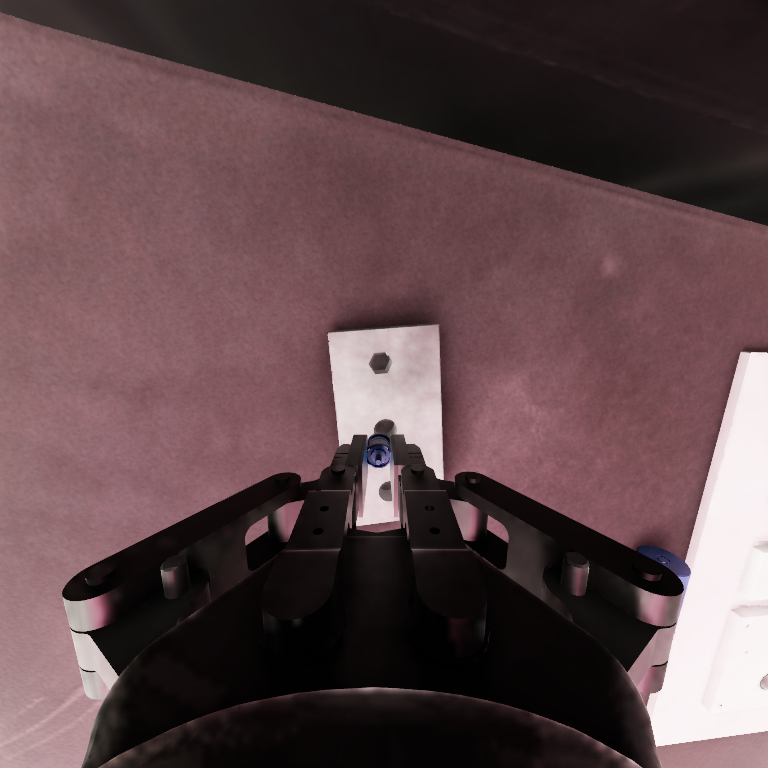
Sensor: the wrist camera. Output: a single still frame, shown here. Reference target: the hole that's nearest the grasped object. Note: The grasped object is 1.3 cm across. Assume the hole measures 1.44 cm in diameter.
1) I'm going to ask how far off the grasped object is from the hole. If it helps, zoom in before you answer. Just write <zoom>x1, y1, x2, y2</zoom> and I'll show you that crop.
<zoom>320, 370, 420, 470</zoom>
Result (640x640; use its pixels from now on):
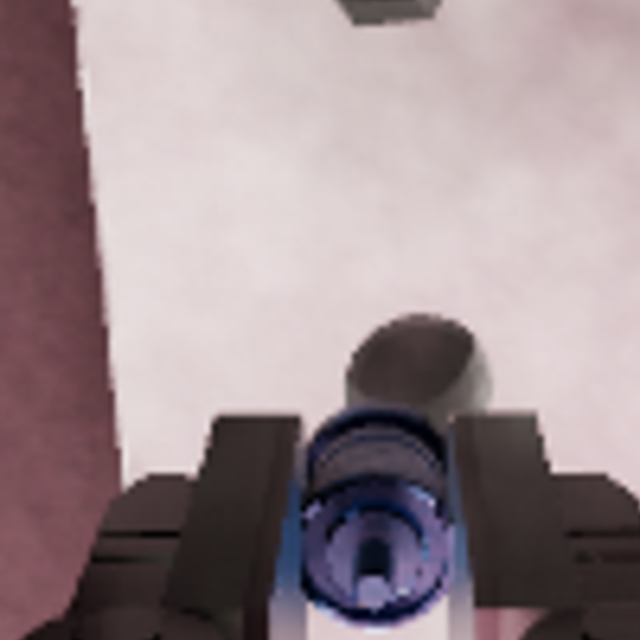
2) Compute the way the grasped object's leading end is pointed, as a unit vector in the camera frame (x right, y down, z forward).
[0.00, -0.19, 0.98]
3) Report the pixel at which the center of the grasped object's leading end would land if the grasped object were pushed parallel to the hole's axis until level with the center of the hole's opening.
(353, 366)
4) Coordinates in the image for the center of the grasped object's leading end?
(378, 473)
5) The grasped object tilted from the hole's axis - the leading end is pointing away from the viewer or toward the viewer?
Away
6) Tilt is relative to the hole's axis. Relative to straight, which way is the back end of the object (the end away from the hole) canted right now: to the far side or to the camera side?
Camera side
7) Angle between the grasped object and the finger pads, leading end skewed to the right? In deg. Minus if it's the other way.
1
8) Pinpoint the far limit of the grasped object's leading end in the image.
(398, 544)
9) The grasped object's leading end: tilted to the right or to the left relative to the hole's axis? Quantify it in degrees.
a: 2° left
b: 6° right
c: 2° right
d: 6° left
b
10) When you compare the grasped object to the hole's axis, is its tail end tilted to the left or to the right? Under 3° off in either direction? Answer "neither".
Left
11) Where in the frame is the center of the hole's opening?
(419, 385)
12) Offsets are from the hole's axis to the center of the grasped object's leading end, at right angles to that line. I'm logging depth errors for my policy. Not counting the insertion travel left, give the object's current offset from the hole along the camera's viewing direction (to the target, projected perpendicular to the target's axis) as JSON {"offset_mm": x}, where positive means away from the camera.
{"offset_mm": -4}
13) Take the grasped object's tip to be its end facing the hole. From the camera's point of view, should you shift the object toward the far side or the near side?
The far side
